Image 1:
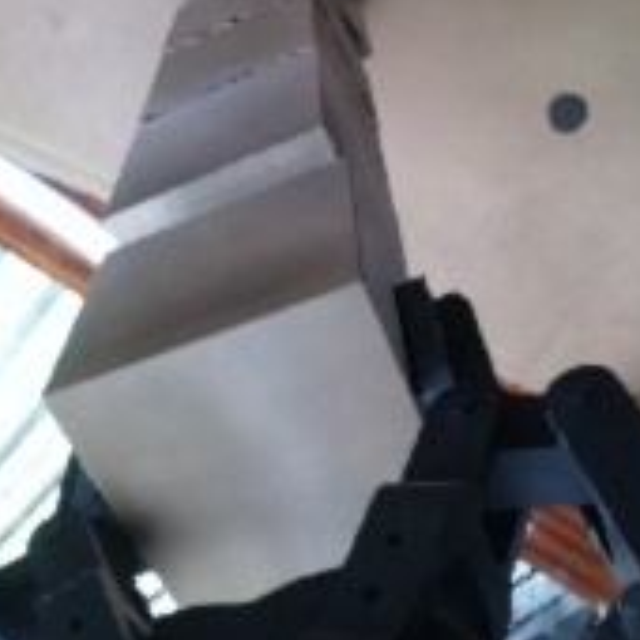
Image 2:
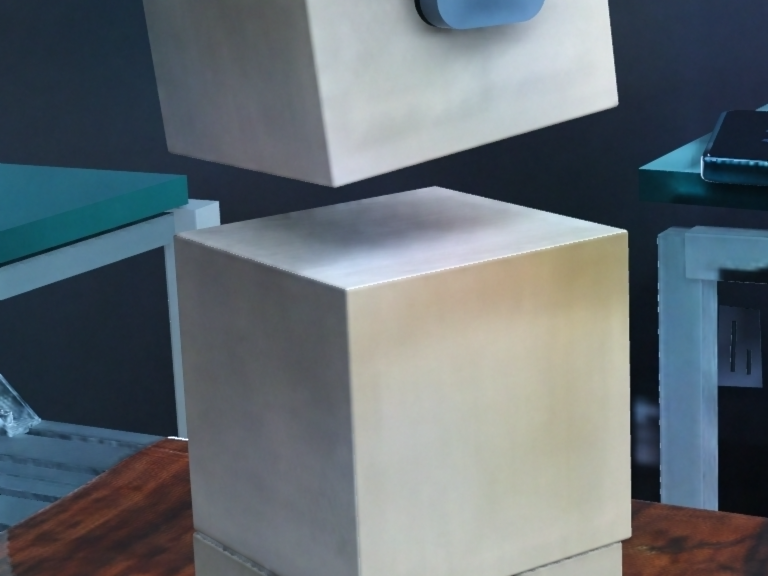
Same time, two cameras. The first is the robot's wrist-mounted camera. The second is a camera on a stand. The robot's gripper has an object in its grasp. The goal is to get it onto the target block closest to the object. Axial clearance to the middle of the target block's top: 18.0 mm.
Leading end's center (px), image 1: (277,317)
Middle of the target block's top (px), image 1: (263,275)
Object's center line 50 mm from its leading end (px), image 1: (269,448)
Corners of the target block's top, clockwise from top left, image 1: (97,219), (325,123), (419,328), (211,401)
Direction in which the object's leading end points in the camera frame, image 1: [0.09, -0.43, 0.90]
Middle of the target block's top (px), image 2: (395,231)
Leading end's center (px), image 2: (387,130)
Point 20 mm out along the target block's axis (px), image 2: (391,122)
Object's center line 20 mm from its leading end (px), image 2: (371,21)
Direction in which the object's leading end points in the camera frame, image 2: [0.14, 0.95, 0.27]
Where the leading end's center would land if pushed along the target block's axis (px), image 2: (392,227)
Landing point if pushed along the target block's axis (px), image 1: (278,275)

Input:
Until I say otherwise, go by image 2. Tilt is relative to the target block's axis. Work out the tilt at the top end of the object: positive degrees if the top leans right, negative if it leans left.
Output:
-6°

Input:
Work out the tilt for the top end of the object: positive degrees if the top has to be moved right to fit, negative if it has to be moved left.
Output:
+6°

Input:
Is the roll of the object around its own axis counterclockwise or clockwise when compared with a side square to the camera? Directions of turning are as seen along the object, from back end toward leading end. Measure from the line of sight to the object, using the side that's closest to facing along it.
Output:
Counterclockwise

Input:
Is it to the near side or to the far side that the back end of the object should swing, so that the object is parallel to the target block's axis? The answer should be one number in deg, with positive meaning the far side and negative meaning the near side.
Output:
+2

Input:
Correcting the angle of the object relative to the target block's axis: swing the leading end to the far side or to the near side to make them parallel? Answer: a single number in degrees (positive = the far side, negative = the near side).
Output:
-2

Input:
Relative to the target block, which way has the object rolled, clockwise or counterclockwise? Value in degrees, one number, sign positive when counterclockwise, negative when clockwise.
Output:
-1

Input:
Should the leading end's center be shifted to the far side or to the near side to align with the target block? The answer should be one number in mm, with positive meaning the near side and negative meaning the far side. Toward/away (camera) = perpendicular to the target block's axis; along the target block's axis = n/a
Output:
+3.7
